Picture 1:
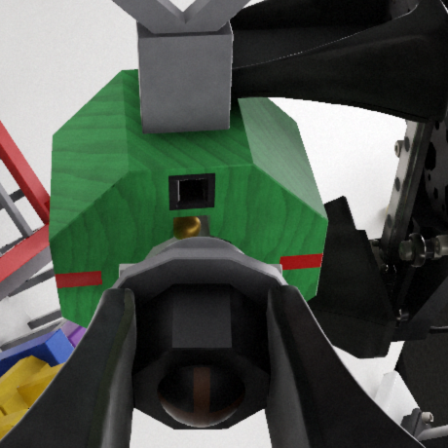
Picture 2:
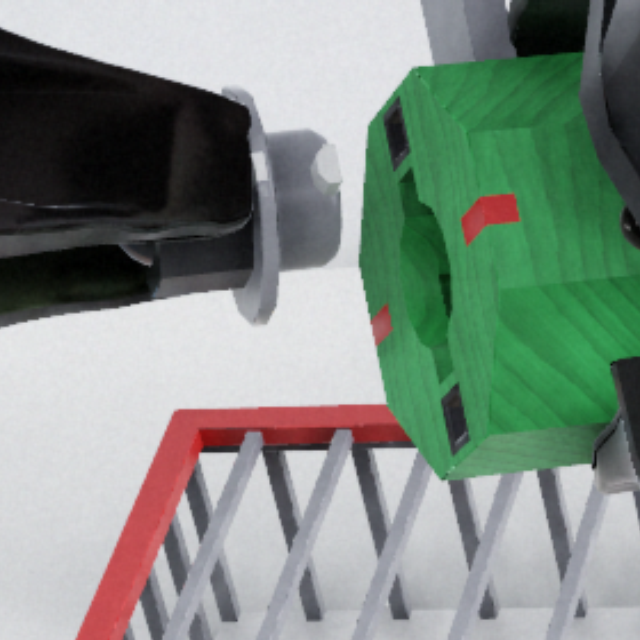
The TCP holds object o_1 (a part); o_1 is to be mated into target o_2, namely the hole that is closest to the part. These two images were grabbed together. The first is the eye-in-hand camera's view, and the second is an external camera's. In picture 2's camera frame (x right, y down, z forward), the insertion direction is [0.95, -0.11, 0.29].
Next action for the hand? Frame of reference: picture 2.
Tilt the part's back end 6.4 degrees towards the camera, pivoting on its leading end. Move the part 1.51 cm down in the image and 0.44 cm towards the camera. Then push it straight in.
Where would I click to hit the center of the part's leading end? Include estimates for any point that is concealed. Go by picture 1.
(200, 270)
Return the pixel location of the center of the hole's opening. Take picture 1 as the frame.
(192, 269)
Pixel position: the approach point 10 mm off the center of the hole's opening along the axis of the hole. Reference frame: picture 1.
(196, 300)
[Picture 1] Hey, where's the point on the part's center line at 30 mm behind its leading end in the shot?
(201, 383)
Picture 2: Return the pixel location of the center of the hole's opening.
(426, 274)
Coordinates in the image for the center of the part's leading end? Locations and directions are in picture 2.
(328, 196)
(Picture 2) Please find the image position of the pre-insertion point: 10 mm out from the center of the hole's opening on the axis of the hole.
(371, 280)
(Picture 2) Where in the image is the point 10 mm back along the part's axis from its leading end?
(271, 202)
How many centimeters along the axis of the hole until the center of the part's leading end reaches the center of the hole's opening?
1.47 cm
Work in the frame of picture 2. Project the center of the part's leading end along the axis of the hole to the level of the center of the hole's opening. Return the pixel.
(408, 188)
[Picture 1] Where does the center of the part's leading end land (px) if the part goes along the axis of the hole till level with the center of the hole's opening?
(193, 224)
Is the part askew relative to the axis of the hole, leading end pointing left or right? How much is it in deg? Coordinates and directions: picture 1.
right, 6.0 degrees
